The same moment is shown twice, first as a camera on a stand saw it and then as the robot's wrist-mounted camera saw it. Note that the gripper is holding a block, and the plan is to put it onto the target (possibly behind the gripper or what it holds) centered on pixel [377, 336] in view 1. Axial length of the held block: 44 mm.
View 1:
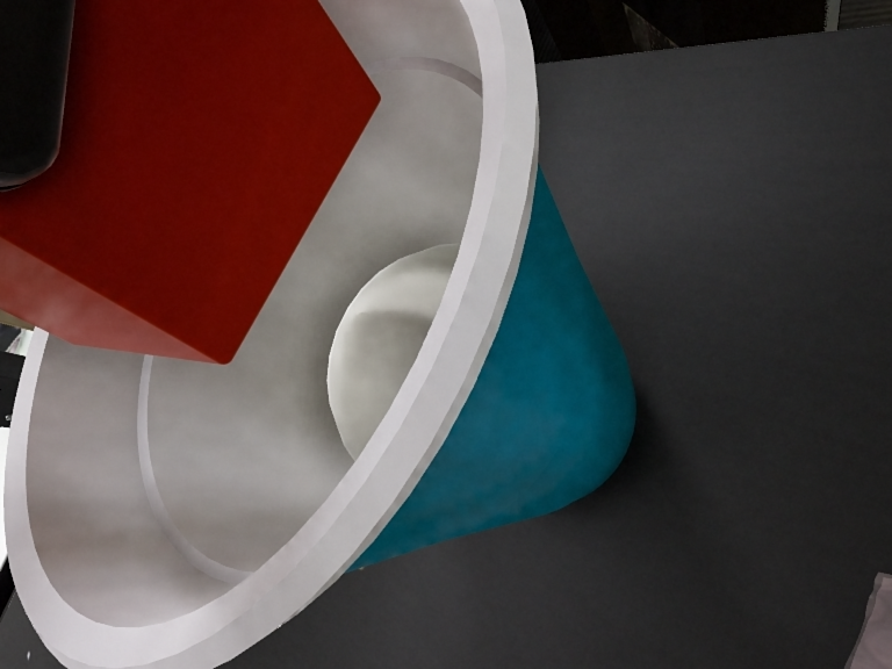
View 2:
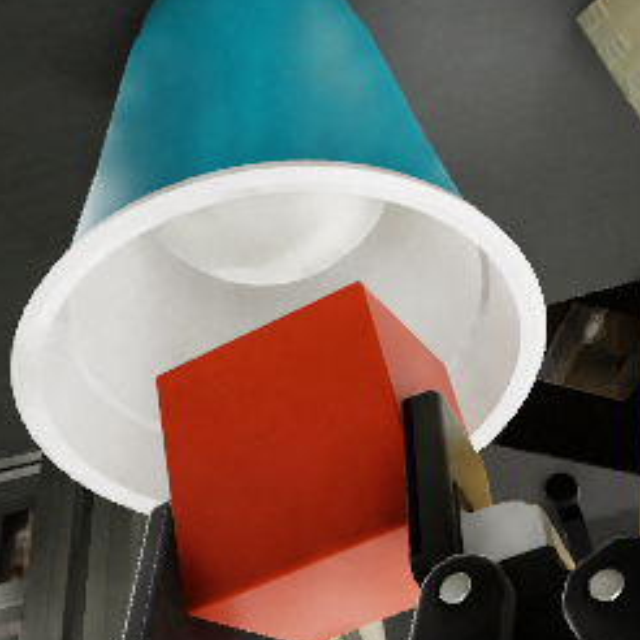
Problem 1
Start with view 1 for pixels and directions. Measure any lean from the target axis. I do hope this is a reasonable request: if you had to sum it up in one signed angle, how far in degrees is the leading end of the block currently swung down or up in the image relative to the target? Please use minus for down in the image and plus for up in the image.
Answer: -13°
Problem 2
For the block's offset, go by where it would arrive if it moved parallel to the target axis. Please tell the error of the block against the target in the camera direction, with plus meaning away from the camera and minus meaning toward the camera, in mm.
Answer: +3.5 mm
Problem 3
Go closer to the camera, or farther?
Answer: Closer.
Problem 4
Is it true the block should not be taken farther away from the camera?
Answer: Yes
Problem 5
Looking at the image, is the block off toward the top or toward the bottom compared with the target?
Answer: It's off toward the top of the image.
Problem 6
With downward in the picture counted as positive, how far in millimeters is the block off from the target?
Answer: -5.0 mm
